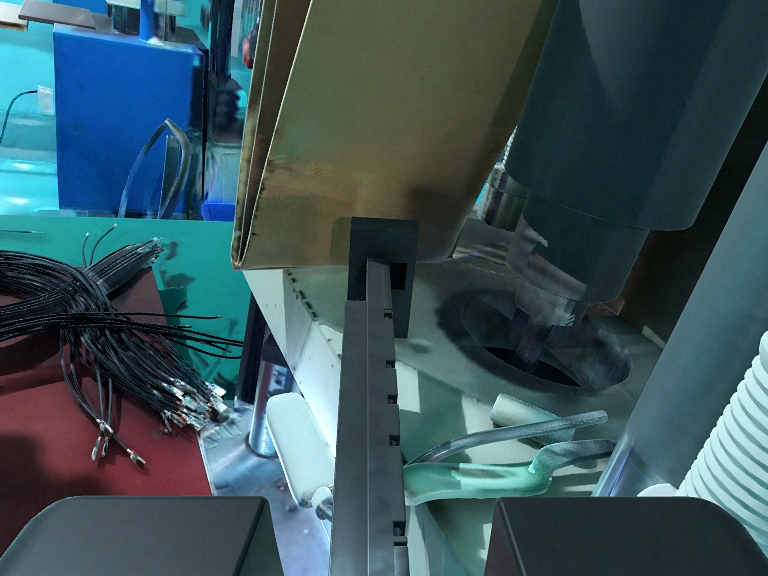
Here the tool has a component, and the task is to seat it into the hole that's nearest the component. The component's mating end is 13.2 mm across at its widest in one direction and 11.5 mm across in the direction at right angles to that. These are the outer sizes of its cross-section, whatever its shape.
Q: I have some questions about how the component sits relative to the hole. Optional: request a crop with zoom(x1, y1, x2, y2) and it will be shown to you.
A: zoom(330, 220, 440, 330)
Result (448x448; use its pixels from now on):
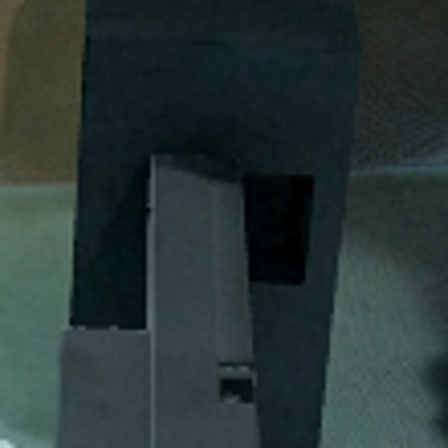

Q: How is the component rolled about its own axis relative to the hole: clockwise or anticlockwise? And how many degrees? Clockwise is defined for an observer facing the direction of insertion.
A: 1.1 deg anticlockwise

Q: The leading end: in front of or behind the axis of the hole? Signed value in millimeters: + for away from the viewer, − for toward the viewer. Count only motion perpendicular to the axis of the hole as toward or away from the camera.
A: -7

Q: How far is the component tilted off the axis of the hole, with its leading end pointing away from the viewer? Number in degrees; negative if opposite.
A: -3.7

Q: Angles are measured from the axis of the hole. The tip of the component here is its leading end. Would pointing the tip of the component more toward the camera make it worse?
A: Yes

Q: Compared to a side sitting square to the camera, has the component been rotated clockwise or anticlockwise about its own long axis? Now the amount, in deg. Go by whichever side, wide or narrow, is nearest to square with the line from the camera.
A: 4.4 deg clockwise
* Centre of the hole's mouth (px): (255, 228)
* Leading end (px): (193, 199)
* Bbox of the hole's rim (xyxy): [197, 170, 315, 285]
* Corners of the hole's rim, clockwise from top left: (206, 170), (315, 176), (304, 285), (197, 279)
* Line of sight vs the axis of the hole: 26.3 deg
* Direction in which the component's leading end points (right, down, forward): [-0.02, -0.52, 0.86]
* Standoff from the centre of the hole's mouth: 5 mm
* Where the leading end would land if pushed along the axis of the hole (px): (192, 183)
